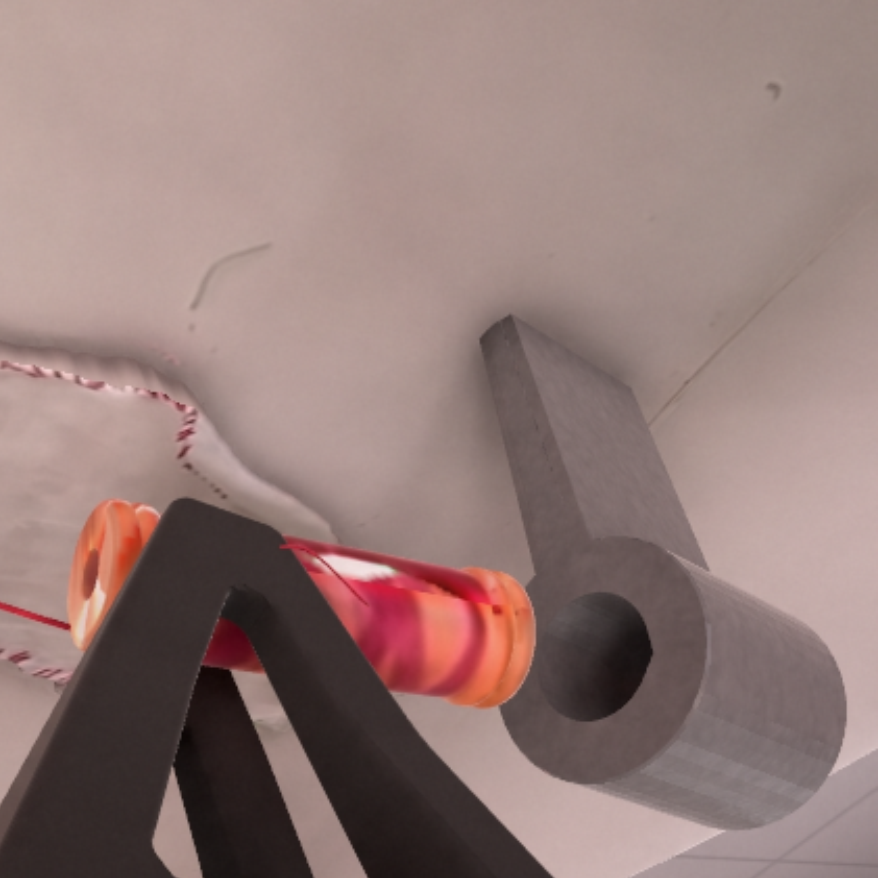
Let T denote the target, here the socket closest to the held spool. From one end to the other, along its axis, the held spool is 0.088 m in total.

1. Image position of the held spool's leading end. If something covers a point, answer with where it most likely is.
(496, 640)
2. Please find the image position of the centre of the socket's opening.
(592, 655)
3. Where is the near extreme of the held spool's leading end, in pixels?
(537, 660)
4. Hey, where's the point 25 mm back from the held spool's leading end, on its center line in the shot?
(339, 614)
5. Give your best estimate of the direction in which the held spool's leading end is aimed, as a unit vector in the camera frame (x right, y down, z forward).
[0.91, 0.19, 0.37]
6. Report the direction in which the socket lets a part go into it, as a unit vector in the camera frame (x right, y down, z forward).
[0.78, 0.33, 0.52]
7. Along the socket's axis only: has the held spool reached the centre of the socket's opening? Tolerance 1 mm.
no
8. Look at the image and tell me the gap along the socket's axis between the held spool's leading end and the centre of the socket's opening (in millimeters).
25.8
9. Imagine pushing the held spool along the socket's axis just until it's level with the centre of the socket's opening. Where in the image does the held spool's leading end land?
(609, 686)
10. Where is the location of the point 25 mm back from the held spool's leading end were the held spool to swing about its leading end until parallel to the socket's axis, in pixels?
(367, 589)
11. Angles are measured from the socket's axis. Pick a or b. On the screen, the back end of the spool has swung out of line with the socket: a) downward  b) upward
a
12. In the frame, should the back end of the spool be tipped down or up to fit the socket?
up
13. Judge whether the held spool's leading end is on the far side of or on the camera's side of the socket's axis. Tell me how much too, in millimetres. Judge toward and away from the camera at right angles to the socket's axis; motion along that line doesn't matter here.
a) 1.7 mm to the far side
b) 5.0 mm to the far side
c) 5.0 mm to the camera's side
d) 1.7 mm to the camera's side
c
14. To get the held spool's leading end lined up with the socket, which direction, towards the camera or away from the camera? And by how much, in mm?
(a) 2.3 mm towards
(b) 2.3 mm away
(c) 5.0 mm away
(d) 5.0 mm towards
c
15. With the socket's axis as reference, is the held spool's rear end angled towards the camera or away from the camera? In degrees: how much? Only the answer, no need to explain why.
10° away
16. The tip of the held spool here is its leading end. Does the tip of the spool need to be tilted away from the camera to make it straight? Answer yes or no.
yes
